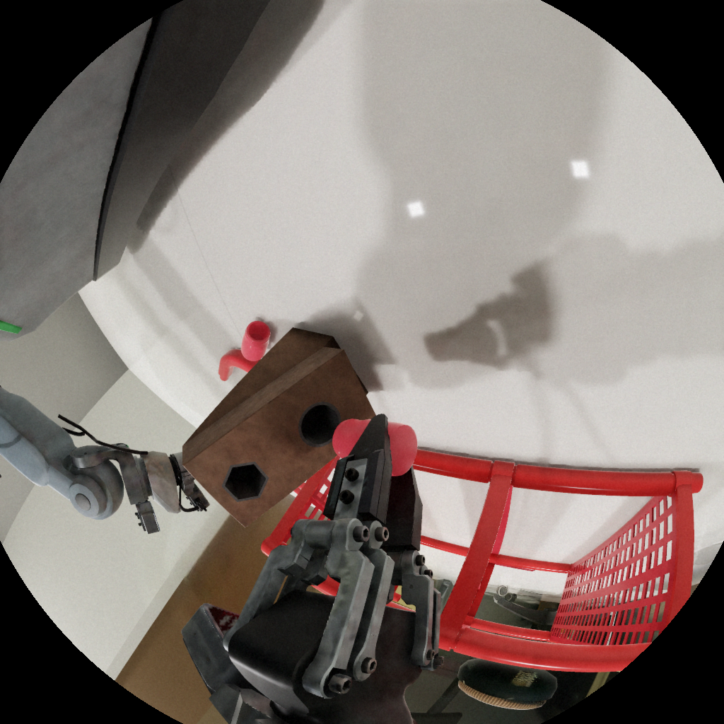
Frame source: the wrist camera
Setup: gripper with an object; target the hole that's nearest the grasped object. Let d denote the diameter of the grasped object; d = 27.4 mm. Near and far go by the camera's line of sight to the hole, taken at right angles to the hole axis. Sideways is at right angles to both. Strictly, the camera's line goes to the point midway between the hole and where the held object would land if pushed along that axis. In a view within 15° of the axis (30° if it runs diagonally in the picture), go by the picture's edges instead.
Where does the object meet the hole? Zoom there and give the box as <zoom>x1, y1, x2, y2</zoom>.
<zoom>270, 370, 450, 550</zoom>
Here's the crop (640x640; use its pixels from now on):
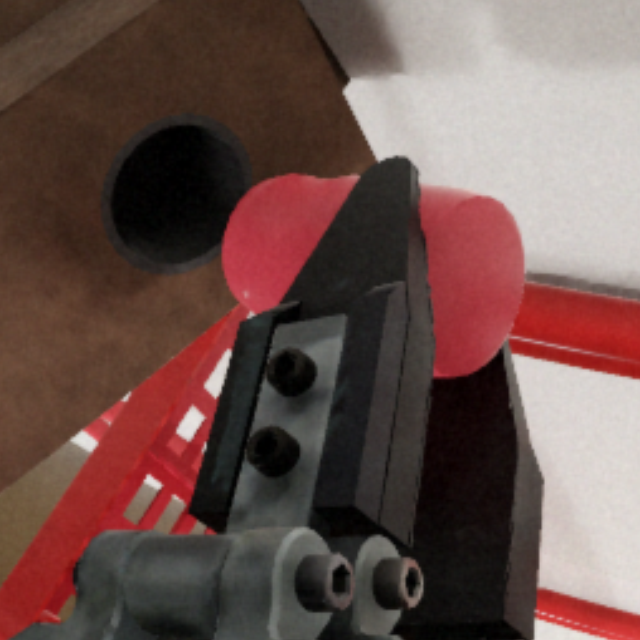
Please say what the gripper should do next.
Tilt the object's tail end 12.8 degrees toward the bottom of the picture and 3.0 degrees to the near side, pivoting on its leading end. Move the object 1.9 mm toward the bottom of the picture. Then push it straight in.
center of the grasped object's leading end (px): [277, 246]
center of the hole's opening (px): [179, 196]
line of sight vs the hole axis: 32.2 degrees
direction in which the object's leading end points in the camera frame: [-0.70, 0.05, 0.71]
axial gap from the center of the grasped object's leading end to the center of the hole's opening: 34.2 mm
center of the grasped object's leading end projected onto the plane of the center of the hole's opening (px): [184, 188]
